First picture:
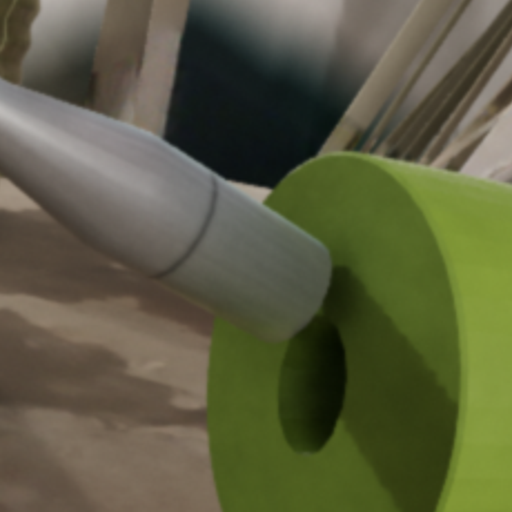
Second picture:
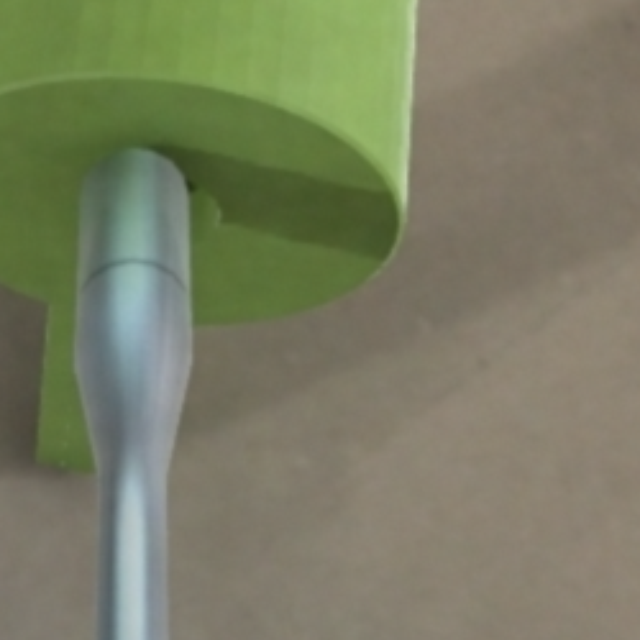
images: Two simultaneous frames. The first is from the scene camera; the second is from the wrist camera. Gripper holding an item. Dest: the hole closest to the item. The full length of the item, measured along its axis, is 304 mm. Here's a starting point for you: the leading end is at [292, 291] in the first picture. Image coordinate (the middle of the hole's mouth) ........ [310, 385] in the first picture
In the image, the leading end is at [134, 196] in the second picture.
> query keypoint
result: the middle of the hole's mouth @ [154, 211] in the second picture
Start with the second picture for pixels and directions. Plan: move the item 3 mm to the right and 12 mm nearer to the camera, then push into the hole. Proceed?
No. That move goes the wrong way. Swing the item's rear end 4° to the left and 20° further from the camera, pivoting on its leading end. Move the item 3 mm to the right and 12 mm further from the camera. Then slide it straight in.
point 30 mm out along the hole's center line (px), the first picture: [102, 374]
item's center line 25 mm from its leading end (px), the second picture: [132, 337]
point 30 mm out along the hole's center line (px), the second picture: [129, 427]
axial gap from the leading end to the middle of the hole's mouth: 5 mm
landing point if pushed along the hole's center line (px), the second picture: [138, 161]
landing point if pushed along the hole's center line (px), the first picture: [324, 295]
